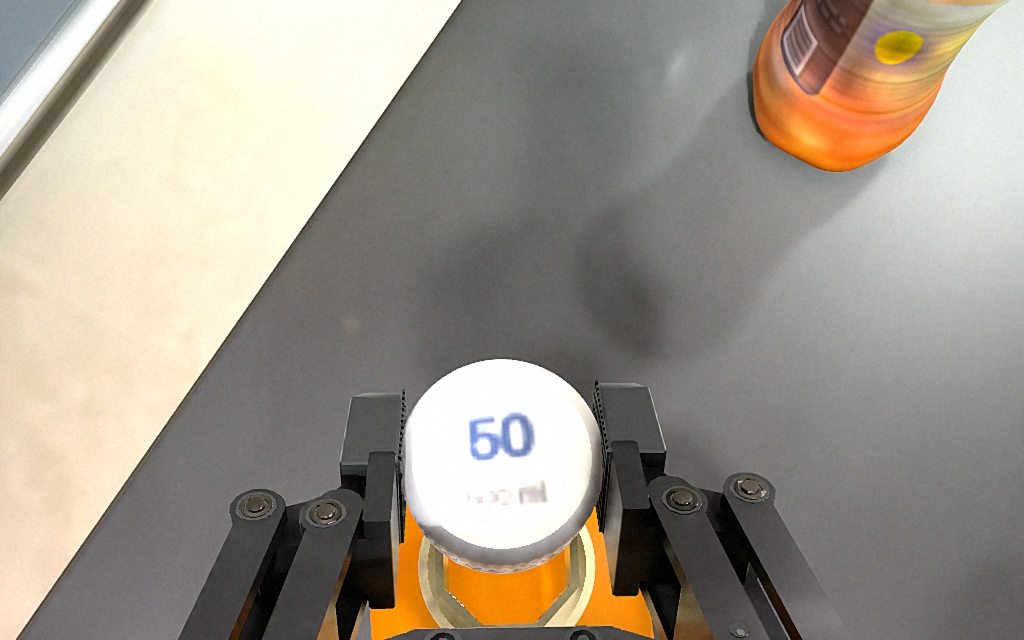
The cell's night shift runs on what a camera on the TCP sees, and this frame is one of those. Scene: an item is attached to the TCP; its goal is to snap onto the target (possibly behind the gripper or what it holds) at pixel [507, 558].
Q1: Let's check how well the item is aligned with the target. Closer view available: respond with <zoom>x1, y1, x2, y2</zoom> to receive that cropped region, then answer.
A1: <zoom>290, 110, 820, 640</zoom>
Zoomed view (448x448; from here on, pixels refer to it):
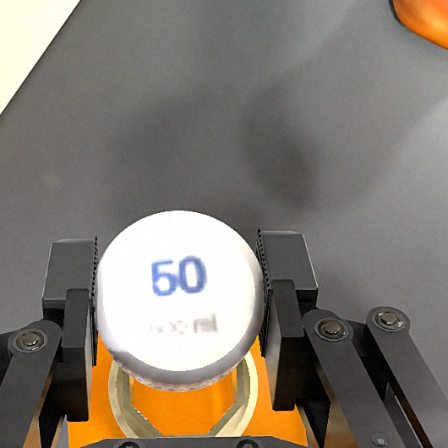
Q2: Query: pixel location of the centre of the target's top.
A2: [183, 378]
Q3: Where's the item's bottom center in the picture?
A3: [178, 310]
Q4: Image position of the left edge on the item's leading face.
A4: [98, 310]
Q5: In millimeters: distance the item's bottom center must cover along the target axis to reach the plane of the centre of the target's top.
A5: Can't tell exactly from nearly end-on: roughly 0 to 13 mm. A look from the side would help.
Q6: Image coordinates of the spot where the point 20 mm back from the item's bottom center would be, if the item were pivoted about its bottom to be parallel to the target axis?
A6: [177, 294]
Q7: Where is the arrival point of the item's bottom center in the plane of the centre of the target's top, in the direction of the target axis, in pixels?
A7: [178, 313]
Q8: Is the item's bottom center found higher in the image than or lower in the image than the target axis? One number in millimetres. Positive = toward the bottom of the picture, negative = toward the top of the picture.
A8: -13.3
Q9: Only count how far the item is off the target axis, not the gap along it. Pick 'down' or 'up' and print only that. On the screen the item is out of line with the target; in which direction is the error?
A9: up
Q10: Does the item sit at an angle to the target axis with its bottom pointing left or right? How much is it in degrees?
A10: Left, 1 degree
